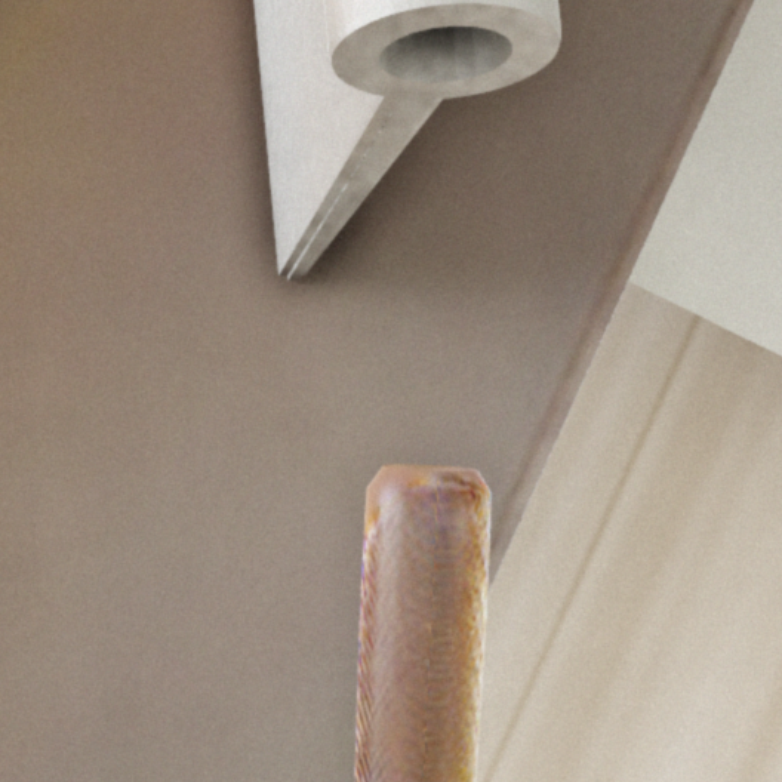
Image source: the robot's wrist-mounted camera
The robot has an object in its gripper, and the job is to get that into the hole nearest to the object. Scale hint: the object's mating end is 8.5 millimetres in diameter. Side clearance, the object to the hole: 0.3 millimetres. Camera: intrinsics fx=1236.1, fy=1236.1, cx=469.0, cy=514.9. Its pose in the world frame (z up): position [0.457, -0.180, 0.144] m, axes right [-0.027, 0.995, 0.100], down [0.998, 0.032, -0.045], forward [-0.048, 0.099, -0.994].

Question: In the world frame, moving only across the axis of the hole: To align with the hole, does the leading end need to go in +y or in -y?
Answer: +y

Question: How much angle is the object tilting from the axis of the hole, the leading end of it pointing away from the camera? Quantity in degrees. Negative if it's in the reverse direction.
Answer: -8

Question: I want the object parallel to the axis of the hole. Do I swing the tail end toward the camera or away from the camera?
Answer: toward

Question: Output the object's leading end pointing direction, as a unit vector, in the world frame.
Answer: [-0.99, 0.01, 0.15]

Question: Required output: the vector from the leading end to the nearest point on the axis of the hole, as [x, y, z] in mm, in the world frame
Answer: [-0.4, 3.6, 0.0]

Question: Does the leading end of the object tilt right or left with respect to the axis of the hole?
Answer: right

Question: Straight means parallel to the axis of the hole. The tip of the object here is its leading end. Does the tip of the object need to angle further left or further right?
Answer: Further left

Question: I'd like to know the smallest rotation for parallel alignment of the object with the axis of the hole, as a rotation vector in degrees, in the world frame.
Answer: [1, -8, 7]

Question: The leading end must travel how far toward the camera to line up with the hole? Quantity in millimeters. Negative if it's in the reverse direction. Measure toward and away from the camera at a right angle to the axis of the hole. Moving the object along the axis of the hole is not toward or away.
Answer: 0

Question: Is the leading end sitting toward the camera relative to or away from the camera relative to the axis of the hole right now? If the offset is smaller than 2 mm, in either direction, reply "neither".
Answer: neither
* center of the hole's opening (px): (445, 55)
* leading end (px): (430, 467)
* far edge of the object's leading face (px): (432, 464)
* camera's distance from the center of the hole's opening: 9.0 cm
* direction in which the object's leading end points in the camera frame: [0.05, -0.99, -0.10]

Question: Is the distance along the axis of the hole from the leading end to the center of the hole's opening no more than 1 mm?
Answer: no
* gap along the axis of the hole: 28 mm
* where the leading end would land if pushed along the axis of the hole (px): (392, 58)
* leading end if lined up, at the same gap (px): (484, 463)
